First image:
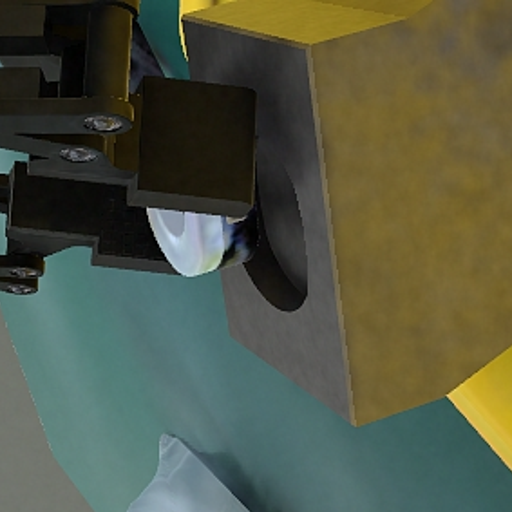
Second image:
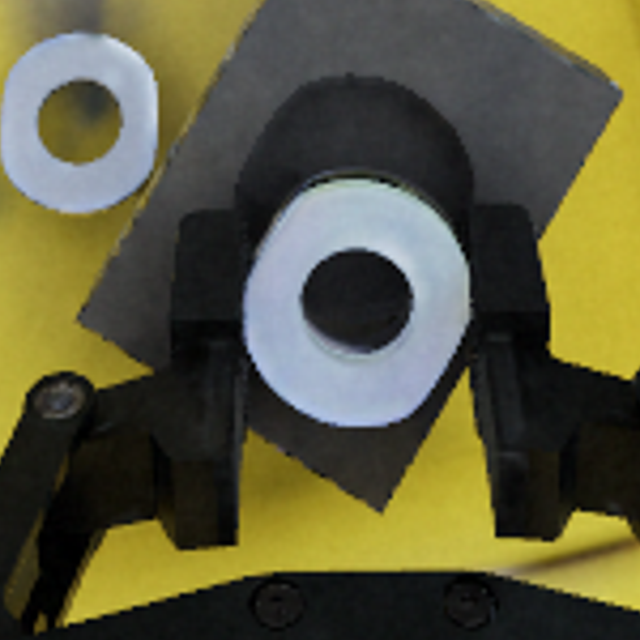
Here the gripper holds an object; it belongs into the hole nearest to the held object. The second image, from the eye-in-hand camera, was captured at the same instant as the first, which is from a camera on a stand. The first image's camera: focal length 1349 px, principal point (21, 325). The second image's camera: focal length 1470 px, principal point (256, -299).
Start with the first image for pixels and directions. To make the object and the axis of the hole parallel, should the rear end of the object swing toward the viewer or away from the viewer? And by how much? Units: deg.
Toward, 1 degree
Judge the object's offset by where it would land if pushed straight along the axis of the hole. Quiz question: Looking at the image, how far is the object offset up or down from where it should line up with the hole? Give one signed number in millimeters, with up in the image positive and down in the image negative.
+8.4 mm
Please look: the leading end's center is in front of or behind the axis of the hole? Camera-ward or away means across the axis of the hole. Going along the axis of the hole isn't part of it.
Behind
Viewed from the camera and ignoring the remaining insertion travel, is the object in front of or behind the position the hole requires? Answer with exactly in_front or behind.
behind
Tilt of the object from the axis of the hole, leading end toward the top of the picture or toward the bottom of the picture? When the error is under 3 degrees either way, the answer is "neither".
neither
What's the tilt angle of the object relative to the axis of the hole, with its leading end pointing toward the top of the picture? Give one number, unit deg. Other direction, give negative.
0
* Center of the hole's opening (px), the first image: (264, 222)
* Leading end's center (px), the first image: (223, 180)
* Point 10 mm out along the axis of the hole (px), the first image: (208, 238)
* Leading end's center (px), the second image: (354, 278)
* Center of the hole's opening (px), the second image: (353, 197)
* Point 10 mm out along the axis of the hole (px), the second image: (354, 221)
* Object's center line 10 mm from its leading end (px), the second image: (357, 308)
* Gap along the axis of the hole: 4.1 mm
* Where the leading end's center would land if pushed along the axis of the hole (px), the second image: (354, 267)
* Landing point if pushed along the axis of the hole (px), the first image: (246, 173)
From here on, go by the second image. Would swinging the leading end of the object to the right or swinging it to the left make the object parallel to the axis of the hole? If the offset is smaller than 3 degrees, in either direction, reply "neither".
neither
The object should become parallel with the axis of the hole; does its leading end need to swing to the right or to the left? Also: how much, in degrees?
Right, 1 degree
